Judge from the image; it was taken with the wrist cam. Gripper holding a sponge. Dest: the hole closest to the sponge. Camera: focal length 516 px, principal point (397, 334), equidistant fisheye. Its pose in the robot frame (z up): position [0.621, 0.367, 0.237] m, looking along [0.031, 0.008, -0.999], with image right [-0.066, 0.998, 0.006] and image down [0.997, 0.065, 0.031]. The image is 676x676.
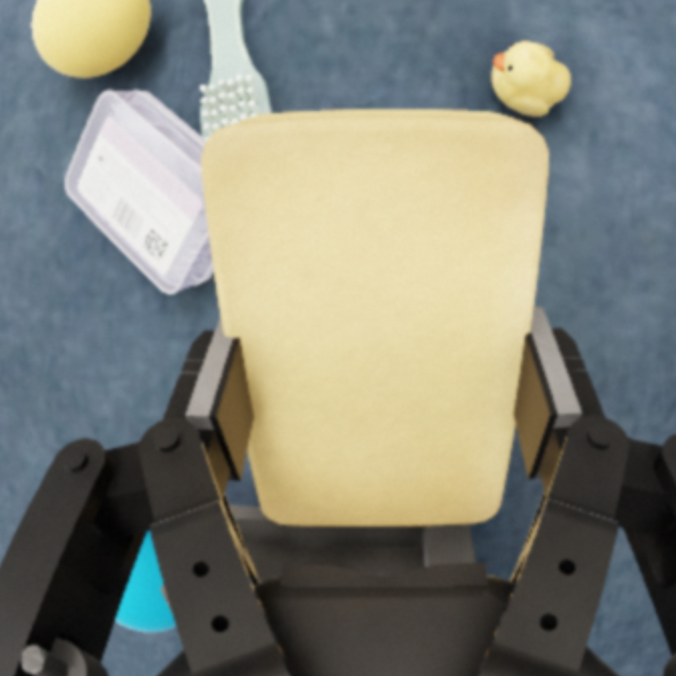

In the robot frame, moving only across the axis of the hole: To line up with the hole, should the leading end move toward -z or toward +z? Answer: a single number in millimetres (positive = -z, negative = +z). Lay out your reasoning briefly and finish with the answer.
Move to the right ≈ -20.3 mm, along [-0.12, 0.99, -0.11]
Move further from the camera ≈ 2.0 mm, along [-0.39, -0.15, -0.91]
z: -20.3 × -0.11 + 2.0 × -0.91 = 0.4 mm
Final answer: -0.4

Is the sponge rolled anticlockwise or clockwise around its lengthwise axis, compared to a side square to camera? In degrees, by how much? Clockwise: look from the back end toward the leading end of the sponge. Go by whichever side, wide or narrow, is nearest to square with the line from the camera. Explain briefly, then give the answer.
Across its leading end, its midline runs from (280, 494) to (481, 492)
Square to the camera, that would run from (280, 495) to (481, 491)
So it's rolled about 1° clockwise
Final answer: 1 degree clockwise

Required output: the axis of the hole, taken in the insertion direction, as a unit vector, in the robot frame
[0.91, 0.06, -0.40]

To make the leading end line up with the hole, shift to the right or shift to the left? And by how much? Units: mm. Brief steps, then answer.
Leading end at (380, 495), hole at (323, 552)
Gap along the axis ≈ 27.7 mm
Pushed straight in, it lands at (382, 552)
Its miss has a component of 58.4 px to the right
Scale that way ≈ 2.88 px/mm
Offset = 58.4 / 2.88 = 20.3 mm
Final answer: 20.3 mm left

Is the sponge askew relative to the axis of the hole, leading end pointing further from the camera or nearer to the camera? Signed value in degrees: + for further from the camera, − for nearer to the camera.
+3

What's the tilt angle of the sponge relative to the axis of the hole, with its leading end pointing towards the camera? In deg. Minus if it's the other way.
-3

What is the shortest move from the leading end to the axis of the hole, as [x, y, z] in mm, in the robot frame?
[1.6, -20.3, 0.5]

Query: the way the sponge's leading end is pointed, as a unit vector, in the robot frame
[0.89, 0.06, -0.45]

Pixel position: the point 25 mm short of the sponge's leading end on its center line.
(379, 434)

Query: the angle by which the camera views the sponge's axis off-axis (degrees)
43

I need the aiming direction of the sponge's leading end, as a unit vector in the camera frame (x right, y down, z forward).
[0.00, 0.88, 0.48]

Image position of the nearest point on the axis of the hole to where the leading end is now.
(315, 495)

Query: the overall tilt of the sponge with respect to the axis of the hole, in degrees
3
